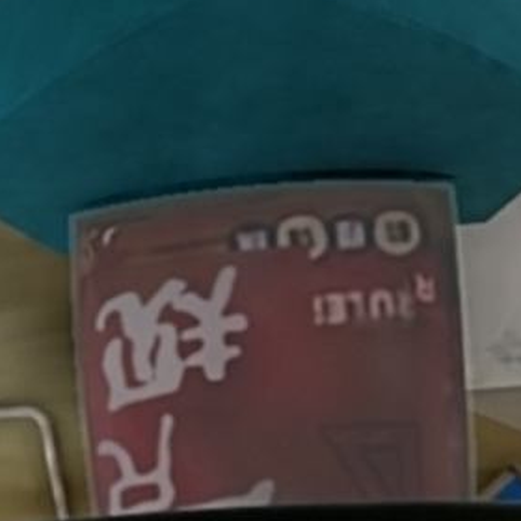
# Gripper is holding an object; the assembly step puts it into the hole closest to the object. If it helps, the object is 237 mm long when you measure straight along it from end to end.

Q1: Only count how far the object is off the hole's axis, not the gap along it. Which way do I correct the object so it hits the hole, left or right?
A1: right

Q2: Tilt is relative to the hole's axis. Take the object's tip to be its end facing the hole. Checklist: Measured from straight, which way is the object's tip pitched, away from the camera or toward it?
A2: The tip is pitched 3.1° away from the camera.

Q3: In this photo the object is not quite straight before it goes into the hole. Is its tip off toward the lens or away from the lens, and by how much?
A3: Away from the lens, 3.1°

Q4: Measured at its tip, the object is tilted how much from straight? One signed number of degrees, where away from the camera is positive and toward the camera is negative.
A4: +3.1°
